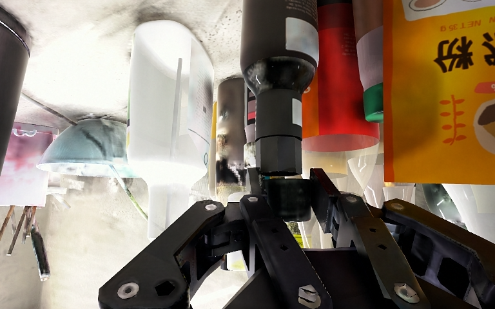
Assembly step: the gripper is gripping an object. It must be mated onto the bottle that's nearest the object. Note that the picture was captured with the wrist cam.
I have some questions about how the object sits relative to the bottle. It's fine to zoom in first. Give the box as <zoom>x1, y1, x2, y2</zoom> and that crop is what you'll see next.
<zoom>220, 140, 320, 240</zoom>
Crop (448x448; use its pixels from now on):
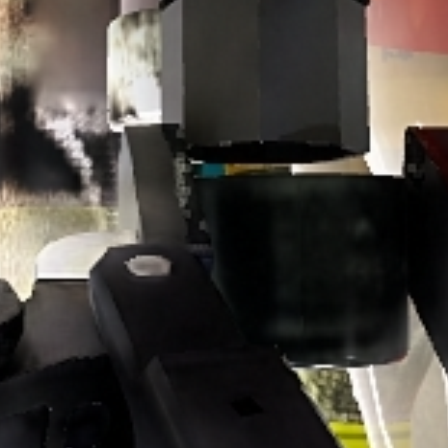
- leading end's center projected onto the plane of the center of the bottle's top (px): (281, 153)
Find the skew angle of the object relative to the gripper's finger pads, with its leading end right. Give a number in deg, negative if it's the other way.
-1
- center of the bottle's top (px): (263, 154)
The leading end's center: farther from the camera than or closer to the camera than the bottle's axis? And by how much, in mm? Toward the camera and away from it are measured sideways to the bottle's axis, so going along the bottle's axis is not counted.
Hard to tell from this view: probably between 8.0 mm closer and 6.0 mm farther. A closer look or another angle would help.
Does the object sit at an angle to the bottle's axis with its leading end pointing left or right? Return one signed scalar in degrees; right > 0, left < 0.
-1
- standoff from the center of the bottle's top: 3.4 mm
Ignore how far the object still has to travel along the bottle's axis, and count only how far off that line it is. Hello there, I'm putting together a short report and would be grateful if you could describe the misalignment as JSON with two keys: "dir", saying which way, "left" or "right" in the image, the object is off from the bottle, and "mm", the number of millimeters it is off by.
{"dir": "right", "mm": 2.4}
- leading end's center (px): (282, 178)
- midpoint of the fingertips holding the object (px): (285, 193)
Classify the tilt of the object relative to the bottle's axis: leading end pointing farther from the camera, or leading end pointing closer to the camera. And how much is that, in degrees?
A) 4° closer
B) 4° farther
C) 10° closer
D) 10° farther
A
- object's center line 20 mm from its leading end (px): (286, 326)
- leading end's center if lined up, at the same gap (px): (264, 178)
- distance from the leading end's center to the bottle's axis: 2.5 mm
